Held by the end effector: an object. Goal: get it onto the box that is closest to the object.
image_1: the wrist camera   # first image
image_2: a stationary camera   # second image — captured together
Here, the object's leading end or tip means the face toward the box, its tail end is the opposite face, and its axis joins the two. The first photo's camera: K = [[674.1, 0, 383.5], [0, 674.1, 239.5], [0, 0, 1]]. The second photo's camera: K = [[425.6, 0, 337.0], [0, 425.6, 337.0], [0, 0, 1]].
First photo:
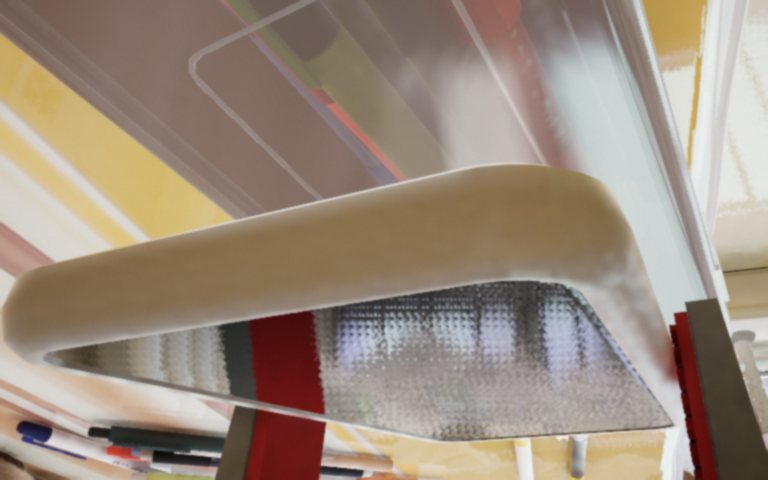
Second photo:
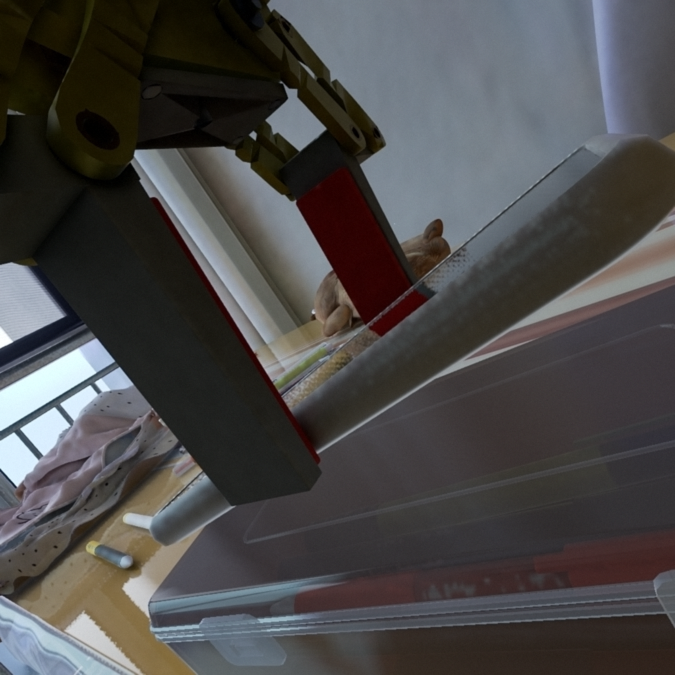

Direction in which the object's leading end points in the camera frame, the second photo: [0.66, 0.75, 0.02]
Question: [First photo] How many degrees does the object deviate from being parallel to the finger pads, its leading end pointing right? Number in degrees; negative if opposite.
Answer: -0.2
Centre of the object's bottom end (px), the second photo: (363,385)
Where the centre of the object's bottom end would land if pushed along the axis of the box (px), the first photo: (462,266)
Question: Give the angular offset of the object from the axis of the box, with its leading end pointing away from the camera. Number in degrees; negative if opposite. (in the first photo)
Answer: -12.4
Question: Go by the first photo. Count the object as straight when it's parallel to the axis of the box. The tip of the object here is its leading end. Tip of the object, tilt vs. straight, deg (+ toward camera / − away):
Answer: 12.4°
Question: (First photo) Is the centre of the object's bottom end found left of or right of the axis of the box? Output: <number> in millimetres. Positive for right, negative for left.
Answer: -2
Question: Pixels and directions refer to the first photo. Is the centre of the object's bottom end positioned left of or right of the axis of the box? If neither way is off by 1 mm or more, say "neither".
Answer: Left
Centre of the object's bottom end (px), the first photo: (467,351)
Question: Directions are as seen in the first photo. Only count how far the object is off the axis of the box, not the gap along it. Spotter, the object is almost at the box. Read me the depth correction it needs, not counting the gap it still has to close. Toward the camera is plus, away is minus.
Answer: +11 mm
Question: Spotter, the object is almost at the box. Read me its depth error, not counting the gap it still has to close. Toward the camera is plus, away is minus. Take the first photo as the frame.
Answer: -11 mm
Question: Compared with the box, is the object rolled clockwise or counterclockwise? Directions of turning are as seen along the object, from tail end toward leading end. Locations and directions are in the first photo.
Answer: Clockwise
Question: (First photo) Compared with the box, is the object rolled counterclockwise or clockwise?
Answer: Clockwise
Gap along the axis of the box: 20 mm
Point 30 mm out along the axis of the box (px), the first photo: (477,380)
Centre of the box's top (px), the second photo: (427,442)
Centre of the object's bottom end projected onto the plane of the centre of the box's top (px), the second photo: (400,440)
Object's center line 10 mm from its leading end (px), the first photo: (470,403)
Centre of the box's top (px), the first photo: (467,236)
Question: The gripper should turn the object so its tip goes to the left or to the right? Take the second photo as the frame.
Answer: So the tip goes to the left.
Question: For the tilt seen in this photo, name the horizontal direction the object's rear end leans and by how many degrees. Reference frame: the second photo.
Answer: Left, 8.0°
